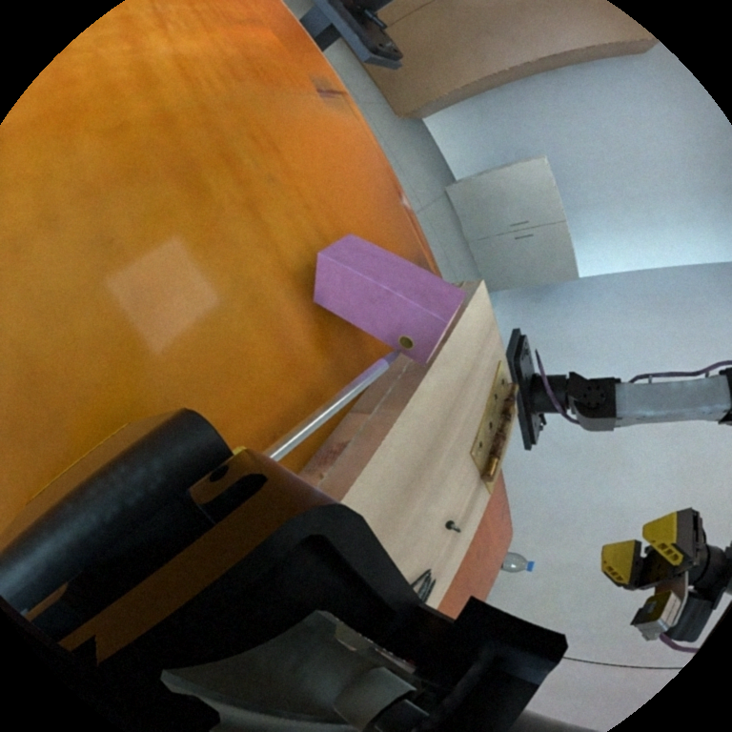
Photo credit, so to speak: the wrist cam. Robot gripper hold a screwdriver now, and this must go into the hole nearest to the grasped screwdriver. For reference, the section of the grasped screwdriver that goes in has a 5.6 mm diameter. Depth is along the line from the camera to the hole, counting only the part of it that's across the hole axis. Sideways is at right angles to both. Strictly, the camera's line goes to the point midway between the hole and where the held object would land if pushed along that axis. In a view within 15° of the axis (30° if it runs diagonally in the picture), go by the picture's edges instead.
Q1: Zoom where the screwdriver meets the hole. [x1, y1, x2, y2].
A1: [350, 320, 450, 420]
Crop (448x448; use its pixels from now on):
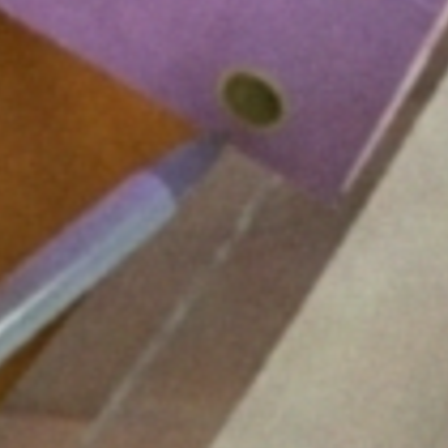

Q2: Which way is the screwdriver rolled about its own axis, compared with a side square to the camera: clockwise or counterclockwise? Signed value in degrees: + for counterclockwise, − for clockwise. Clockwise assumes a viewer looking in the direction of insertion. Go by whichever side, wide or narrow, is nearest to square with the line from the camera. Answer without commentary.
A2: 7

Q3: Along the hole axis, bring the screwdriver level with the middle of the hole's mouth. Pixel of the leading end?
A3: [238, 118]

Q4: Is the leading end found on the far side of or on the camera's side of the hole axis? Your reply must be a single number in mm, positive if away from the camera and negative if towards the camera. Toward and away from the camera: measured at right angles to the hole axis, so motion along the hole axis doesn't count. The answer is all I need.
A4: 3.5

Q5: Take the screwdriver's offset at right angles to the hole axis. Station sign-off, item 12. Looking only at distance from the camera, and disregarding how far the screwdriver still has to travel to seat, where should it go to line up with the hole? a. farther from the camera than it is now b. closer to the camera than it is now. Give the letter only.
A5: b

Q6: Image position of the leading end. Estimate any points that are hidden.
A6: [226, 134]

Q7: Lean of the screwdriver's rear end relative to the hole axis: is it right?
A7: no

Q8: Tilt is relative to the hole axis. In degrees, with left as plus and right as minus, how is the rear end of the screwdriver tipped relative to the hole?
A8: +10°

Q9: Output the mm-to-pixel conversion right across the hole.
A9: 9.6

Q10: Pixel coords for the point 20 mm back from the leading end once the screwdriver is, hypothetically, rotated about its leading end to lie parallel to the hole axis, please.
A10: [132, 258]

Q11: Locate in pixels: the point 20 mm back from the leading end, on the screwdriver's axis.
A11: [107, 232]

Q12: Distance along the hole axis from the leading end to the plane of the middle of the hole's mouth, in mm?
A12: 2.9 mm

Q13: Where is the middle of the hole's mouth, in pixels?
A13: [252, 100]

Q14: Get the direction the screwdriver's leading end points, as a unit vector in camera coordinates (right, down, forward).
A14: [0.64, -0.50, 0.58]
